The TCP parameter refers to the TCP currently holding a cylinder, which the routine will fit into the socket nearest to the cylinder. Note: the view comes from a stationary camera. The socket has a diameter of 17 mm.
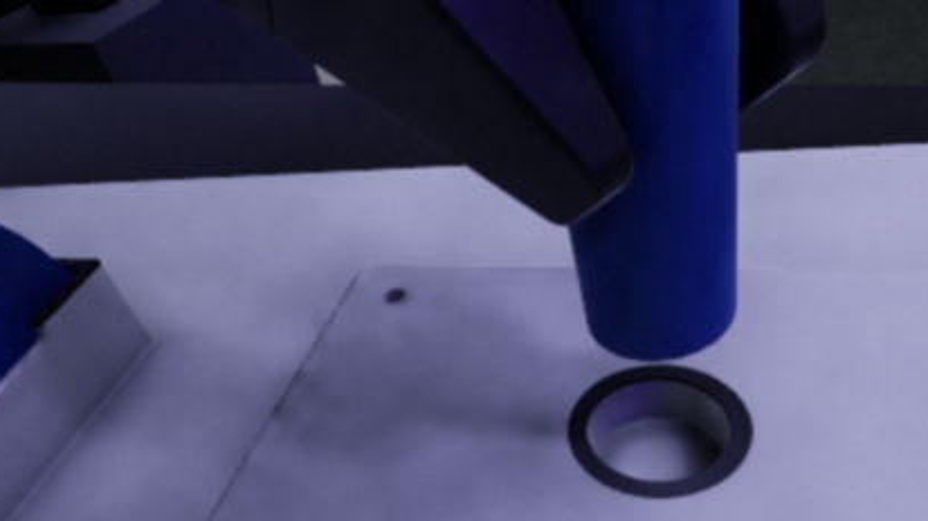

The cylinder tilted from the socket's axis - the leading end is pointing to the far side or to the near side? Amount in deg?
far side, 2°
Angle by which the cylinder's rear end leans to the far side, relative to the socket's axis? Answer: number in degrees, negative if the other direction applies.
-2
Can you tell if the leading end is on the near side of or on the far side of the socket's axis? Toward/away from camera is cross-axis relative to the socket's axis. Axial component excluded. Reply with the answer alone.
far side
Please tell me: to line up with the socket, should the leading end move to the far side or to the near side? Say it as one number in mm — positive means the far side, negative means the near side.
-3.7
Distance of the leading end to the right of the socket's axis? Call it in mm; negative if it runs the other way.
0.5
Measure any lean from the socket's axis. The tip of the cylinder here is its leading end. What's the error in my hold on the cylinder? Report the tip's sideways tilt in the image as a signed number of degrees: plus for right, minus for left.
3°
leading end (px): (659, 312)
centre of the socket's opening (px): (656, 425)
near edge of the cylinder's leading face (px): (660, 364)
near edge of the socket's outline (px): (657, 481)
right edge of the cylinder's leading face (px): (736, 305)
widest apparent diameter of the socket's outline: 144 px
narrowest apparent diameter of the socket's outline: 104 px
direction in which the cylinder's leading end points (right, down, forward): [0.29, 0.64, 0.71]
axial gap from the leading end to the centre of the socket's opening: 15.3 mm
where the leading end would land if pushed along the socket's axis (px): (660, 404)
